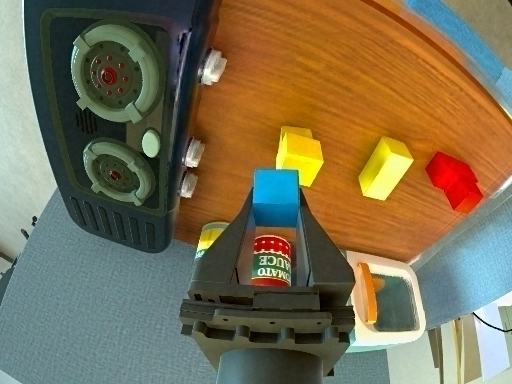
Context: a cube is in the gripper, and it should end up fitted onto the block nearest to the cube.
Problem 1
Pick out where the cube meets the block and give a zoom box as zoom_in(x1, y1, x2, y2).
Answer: zoom_in(210, 90, 350, 230)
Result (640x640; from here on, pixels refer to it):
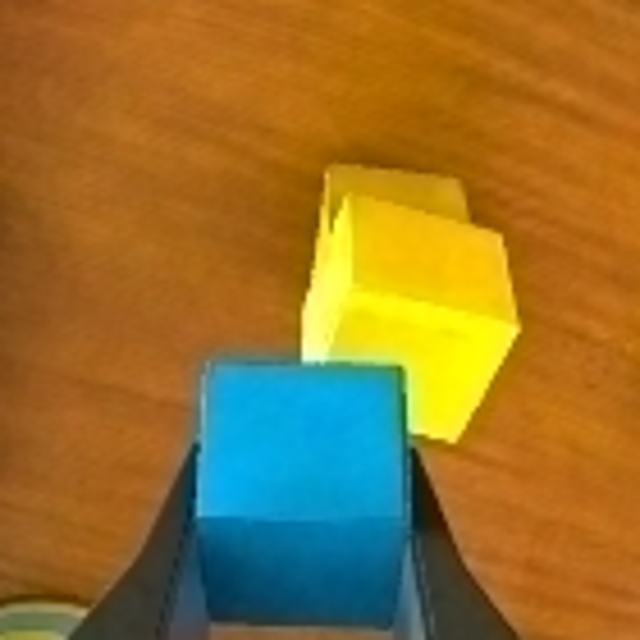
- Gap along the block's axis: 20.0 mm
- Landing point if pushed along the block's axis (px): (307, 339)
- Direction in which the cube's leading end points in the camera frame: [0.08, -0.79, 0.61]
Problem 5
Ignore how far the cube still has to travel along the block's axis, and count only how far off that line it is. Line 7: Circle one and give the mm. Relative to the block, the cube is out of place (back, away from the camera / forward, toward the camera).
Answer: Forward, toward the camera, 6.8 mm
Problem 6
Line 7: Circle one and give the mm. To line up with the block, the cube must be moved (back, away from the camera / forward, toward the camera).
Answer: Back, away from the camera, 6.8 mm
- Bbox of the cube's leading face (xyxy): [205, 356, 405, 479]
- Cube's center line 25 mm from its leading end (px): (299, 554)
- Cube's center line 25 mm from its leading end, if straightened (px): (298, 543)
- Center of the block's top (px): (407, 369)
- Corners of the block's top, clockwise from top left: (348, 282), (522, 328), (459, 446), (298, 408)
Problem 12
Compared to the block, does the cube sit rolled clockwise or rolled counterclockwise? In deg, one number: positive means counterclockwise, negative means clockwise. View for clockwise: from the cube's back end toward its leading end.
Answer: 15
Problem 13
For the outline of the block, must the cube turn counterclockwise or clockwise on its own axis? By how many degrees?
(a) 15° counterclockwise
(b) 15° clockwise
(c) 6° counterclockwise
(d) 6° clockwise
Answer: b
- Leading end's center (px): (304, 421)
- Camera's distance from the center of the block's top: 20.2 cm
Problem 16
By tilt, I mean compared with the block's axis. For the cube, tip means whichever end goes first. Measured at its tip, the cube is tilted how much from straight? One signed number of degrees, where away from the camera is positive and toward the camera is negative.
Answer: -6°
